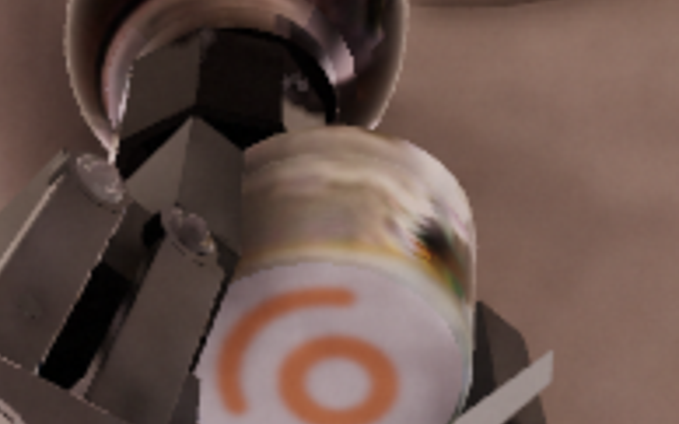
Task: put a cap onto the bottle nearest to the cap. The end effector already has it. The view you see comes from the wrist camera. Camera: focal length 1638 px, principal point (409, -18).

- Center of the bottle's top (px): (213, 197)
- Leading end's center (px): (332, 245)
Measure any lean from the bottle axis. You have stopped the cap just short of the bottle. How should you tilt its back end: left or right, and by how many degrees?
Right, 4°
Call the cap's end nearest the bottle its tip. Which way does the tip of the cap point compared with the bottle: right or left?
Right
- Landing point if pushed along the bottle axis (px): (331, 179)
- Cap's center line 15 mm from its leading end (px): (326, 333)
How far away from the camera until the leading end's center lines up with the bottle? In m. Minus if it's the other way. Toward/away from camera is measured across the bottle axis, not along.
0.0030
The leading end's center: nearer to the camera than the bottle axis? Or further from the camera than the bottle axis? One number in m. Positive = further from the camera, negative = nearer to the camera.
-0.0030
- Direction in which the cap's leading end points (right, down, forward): [0.00, -0.46, 0.89]
